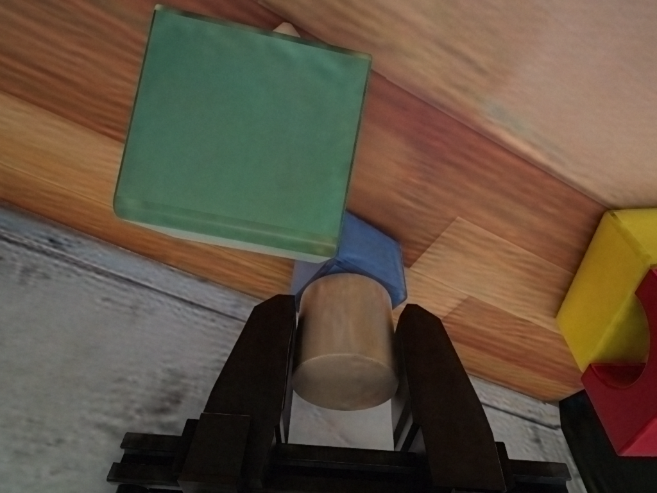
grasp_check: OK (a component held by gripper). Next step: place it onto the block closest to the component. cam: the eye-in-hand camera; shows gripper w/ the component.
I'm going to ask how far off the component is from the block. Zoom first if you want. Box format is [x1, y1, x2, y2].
[210, 160, 470, 420]
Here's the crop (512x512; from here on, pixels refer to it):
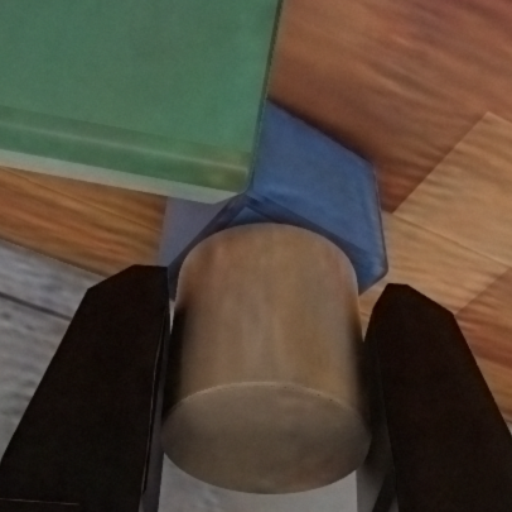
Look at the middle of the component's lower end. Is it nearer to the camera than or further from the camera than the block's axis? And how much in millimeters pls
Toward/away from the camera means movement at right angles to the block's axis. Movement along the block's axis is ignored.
2.4 mm nearer
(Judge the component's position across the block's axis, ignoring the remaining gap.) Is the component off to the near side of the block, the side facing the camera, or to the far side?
near
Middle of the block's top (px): (268, 284)
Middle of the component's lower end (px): (267, 283)
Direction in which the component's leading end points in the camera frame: [0.05, -0.66, 0.75]
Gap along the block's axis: 1.9 mm
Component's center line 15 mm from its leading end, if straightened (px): (265, 360)
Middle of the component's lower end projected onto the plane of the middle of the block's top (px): (267, 274)
